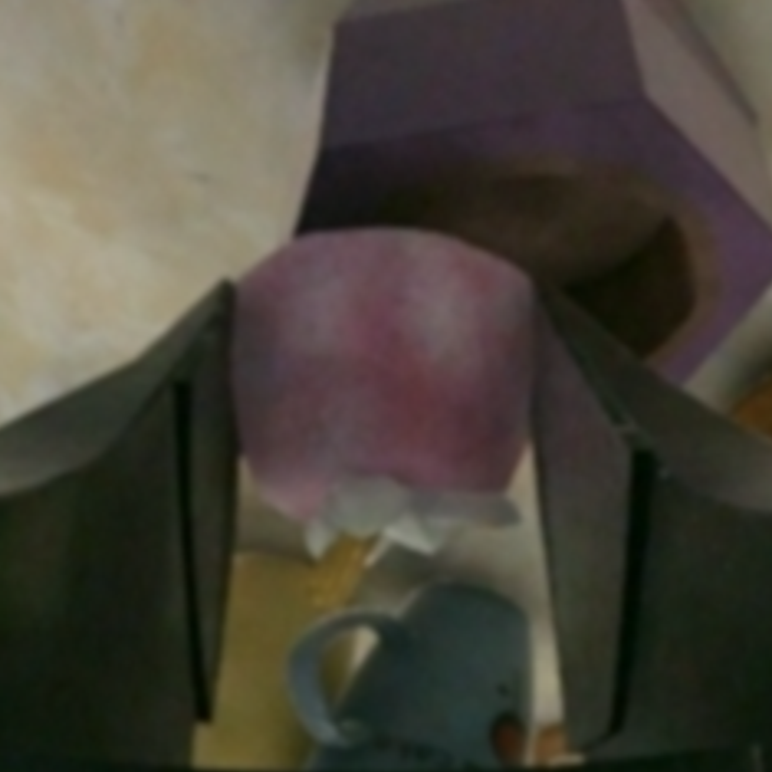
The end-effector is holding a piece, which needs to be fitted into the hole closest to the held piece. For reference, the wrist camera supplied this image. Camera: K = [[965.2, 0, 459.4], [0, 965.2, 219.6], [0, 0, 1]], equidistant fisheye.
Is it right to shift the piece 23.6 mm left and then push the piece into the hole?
Not yet. That move goes the wrong way. Swing the piece's tail end 6° toward the camera, pivoting on its leading end. Shift the piece 23.6 mm right. Then guide it straight in.
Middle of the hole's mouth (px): [525, 300]
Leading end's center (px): [384, 318]
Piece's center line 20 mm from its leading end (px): [382, 427]
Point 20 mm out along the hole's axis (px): [532, 401]
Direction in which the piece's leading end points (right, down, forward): [-0.02, -0.80, 0.59]
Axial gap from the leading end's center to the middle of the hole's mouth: 3.8 mm
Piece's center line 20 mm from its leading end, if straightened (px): [381, 421]
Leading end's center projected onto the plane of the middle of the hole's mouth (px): [385, 300]
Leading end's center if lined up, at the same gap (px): [526, 318]
